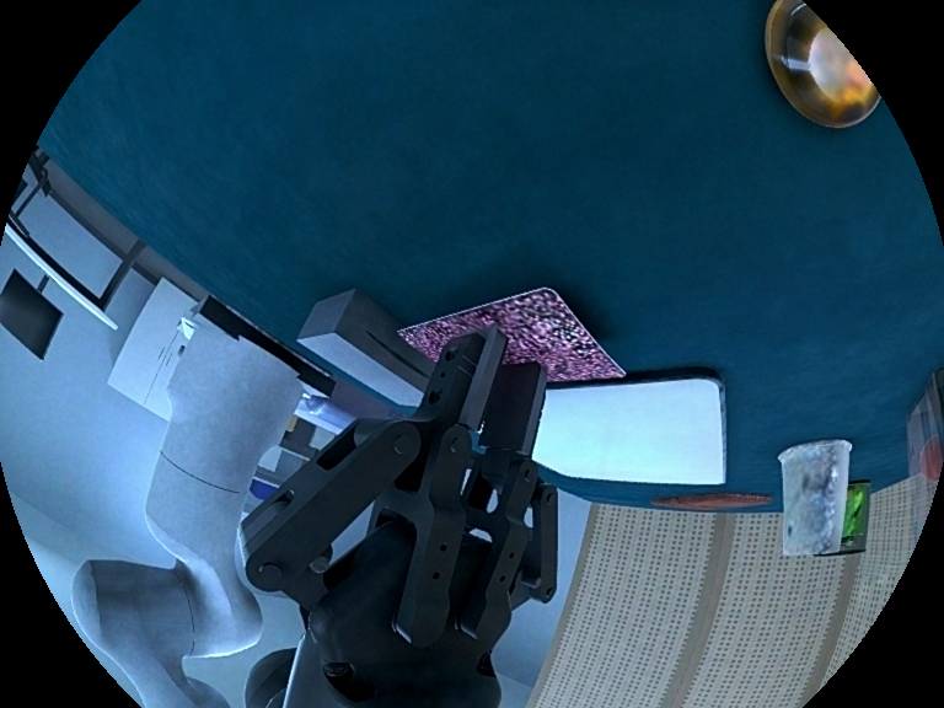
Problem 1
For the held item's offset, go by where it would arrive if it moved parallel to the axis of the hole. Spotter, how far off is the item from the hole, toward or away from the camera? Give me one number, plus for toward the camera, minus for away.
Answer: -8 mm
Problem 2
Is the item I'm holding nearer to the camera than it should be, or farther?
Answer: It's farther than it should be.
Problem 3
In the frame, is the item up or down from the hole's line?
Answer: It's down from the line in the frame.
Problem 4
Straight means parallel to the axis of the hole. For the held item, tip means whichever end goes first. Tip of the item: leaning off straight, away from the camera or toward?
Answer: Away
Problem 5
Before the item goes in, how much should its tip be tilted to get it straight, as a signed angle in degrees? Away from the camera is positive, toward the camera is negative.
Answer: -11°
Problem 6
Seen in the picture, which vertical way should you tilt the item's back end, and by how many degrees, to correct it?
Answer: Down, 3°
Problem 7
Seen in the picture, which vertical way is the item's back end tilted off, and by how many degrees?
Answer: Up, 3°
